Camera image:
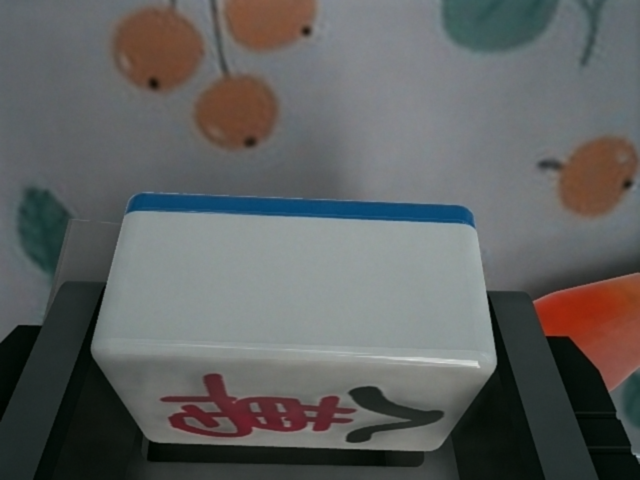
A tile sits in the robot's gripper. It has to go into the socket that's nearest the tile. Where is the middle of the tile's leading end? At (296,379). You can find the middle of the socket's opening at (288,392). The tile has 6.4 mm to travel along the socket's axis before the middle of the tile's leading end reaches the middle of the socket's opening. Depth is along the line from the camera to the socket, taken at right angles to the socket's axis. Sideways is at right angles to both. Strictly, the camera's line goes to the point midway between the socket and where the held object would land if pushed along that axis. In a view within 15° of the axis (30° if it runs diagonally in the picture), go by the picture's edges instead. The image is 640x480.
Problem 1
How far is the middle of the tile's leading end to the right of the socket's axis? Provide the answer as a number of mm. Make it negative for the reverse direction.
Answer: 0.2
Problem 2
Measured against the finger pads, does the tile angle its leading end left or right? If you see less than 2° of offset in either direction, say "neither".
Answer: neither
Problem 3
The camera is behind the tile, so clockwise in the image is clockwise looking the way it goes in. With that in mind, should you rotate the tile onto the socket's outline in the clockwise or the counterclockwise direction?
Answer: Rotate it in the counterclockwise direction.
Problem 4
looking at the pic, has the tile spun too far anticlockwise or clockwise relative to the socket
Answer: clockwise
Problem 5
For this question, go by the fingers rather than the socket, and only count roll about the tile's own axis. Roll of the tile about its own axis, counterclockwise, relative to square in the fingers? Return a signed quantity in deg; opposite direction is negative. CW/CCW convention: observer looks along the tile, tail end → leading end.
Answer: -1.0
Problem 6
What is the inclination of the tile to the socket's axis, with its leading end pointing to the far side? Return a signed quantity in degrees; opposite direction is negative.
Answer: 4.9
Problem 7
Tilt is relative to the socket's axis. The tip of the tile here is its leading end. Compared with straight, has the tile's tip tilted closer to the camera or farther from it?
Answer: Farther from the camera.
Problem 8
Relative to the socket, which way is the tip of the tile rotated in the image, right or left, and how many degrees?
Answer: Right, 8.8 degrees
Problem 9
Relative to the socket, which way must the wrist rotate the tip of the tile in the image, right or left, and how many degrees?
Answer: Left, 8.8 degrees
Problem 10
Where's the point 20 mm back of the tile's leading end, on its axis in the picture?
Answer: (297,320)
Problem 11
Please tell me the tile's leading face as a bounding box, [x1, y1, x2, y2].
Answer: [146, 312, 438, 454]
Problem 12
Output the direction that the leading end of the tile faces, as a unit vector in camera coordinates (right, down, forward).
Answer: [-0.04, 0.57, 0.82]
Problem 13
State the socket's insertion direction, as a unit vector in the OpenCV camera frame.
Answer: [-0.21, 0.57, 0.79]
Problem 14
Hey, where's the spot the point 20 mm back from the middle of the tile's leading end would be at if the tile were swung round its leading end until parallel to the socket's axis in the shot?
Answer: (325,319)
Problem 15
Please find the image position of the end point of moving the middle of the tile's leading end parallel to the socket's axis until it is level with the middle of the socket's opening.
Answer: (289,394)
